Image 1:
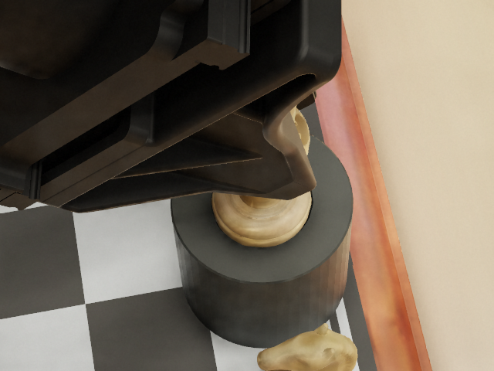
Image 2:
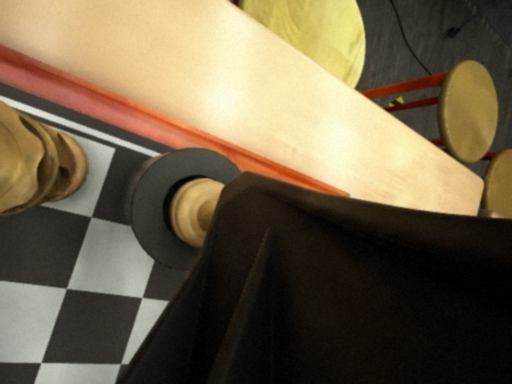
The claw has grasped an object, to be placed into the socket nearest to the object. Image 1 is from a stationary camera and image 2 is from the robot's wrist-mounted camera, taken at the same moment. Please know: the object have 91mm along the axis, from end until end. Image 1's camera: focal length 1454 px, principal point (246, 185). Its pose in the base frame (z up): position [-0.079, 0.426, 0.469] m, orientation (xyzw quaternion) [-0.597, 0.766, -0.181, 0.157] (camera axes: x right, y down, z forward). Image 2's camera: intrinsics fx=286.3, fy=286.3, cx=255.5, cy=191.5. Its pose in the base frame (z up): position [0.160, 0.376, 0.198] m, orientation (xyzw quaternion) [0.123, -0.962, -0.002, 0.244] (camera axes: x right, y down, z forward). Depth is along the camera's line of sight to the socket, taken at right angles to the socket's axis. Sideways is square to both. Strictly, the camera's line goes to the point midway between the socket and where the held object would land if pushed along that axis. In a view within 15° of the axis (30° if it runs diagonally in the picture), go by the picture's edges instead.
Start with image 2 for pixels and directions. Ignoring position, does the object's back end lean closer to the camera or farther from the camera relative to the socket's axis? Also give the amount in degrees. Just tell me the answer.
farther, 5°
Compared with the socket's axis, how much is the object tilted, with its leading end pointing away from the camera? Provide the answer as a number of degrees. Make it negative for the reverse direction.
-5
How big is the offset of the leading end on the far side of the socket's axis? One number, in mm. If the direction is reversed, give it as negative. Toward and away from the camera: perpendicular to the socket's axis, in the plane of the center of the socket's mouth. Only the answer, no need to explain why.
1.6
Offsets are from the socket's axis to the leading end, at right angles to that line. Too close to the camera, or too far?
Too far.
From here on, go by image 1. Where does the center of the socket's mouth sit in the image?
(261, 200)
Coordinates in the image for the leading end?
(261, 202)
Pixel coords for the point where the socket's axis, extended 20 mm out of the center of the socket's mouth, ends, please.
(260, 169)
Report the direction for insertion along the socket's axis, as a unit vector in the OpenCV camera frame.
[0.02, 0.46, 0.89]
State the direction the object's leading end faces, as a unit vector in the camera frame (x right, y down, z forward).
[0.00, 0.39, 0.92]
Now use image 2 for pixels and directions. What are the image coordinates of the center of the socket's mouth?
(197, 209)
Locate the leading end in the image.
(201, 212)
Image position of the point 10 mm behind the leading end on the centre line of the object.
(211, 215)
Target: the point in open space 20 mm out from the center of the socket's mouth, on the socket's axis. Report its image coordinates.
(212, 215)
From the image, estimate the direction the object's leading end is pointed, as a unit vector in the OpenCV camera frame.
[-0.54, -0.08, 0.84]
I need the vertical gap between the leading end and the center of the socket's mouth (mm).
1.5 mm
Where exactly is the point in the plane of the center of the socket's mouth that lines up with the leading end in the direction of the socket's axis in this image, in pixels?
(200, 211)
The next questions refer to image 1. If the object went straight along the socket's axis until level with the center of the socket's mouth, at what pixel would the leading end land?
(261, 204)
